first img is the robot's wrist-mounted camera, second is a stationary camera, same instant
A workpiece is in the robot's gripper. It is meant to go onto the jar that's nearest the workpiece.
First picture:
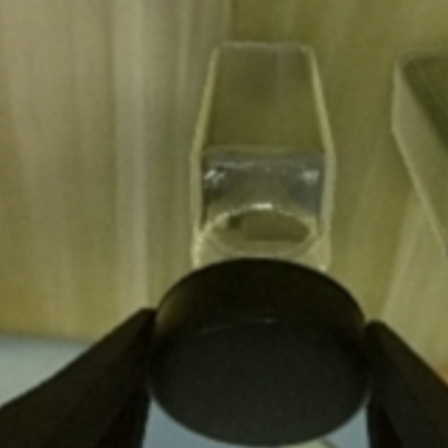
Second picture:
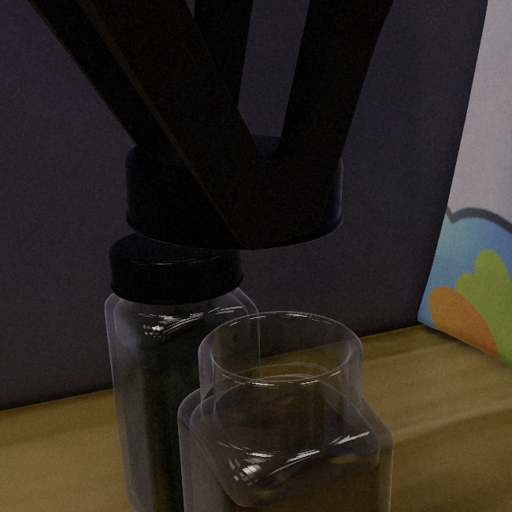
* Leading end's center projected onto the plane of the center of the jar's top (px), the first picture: (260, 230)
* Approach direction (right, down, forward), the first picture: [0.02, -0.52, 0.85]
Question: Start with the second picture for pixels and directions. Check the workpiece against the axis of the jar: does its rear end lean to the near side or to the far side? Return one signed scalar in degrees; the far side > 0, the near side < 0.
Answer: -1
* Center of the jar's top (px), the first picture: (260, 258)
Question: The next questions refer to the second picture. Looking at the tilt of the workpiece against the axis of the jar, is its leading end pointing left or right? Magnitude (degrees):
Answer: Left, 2°
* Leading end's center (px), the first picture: (259, 331)
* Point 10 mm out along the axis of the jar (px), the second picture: (280, 303)
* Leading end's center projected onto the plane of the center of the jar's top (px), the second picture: (241, 353)
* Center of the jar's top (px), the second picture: (281, 343)
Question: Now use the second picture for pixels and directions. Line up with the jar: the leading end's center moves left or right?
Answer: Right
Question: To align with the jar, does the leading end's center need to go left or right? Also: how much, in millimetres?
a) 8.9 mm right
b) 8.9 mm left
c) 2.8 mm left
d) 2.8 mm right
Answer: a
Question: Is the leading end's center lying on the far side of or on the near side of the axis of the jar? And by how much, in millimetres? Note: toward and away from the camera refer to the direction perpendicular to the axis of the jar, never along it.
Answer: Near side, 4.2 mm
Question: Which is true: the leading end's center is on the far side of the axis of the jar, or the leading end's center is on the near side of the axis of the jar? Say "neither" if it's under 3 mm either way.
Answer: Near side
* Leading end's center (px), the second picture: (236, 215)
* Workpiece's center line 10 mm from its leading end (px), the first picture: (257, 375)
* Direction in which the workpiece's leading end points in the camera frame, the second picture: [-0.04, 0.94, 0.34]
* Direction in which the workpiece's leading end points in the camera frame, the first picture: [0.04, -0.54, 0.84]
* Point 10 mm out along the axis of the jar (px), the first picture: (260, 286)
